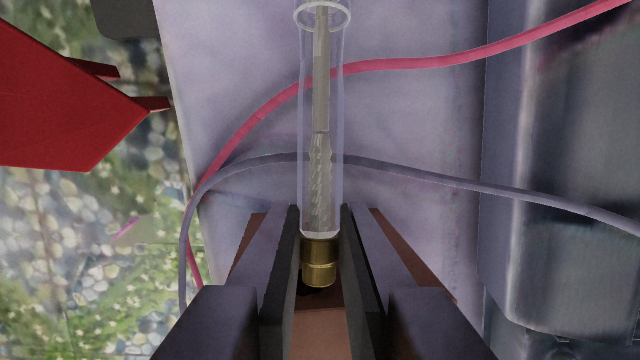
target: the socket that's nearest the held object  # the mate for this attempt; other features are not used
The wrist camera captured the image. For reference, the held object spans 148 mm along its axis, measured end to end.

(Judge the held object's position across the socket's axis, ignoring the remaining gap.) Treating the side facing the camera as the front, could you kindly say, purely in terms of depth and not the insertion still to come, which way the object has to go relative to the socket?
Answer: Toward the back
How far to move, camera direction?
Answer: 5 mm away from the camera.
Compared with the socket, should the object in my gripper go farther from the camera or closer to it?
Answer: It should go farther from the camera.
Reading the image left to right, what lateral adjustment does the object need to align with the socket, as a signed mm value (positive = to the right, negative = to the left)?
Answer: -4 mm
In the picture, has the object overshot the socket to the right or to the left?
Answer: It has overshot to the right.
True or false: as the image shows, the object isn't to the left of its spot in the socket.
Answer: True
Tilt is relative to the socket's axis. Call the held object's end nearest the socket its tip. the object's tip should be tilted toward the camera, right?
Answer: no
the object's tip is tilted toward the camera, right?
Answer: yes
